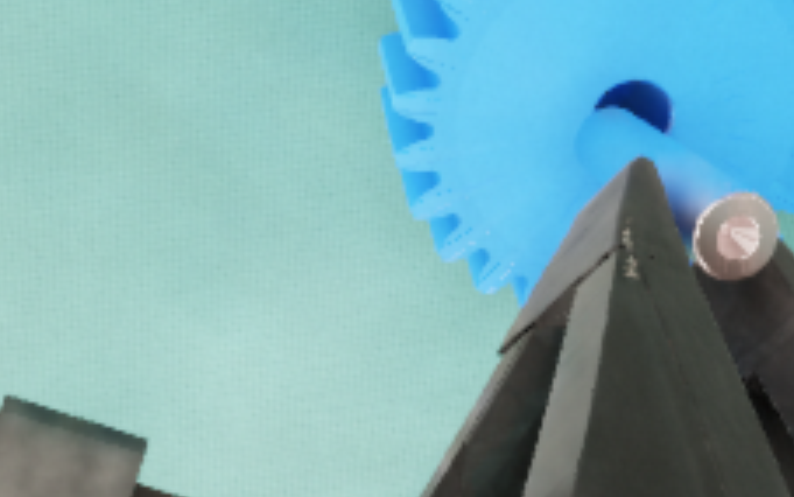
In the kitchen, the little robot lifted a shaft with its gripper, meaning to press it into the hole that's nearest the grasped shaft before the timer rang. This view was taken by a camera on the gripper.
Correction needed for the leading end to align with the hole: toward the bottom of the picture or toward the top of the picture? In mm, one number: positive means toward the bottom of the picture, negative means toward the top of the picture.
-0.9
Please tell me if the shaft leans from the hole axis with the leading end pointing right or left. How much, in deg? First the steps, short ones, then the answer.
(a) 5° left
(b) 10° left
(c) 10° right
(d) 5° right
Leading end at (608, 141)
50 mm back along its center line: (737, 237)
If it were straight, that would be at (705, 296)
The difference has a component of 31.5 px right
At about 7.52 px/mm, that's 31.5 / 7.52 = 4.2 mm
Its back end leans asin(4.2 / 50) = 5° that way, so its leading end points left
Answer: a
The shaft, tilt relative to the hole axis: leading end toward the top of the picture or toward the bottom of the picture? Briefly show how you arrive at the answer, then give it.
Leading end at (608, 141)
50 mm back along its center line: (737, 237)
If it were straight, that would be at (705, 296)
The difference has a component of 52.7 px toward the top of the picture
At about 6.9 px/mm, that's 52.7 / 6.9 = 7.6 mm
Its back end leans asin(7.6 / 50) = 9° that way, so its leading end points toward the bottom of the picture
Answer: Down
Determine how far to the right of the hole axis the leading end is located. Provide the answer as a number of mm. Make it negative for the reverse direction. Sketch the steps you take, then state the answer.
Leading end at (608, 141), hole at (632, 119)
Gap along the axis ≈ 6.2 mm
Pushed straight in, it lands at (599, 127)
Its miss has a component of 33.7 px left
Scale that way ≈ 5.75 px/mm
Offset = 33.7 / 5.75 = 5.9 mm
Answer: -5.9
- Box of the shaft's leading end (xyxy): [573, 106, 642, 177]
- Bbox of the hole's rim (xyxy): [594, 82, 670, 156]
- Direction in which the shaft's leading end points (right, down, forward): [-0.28, -0.23, 0.93]
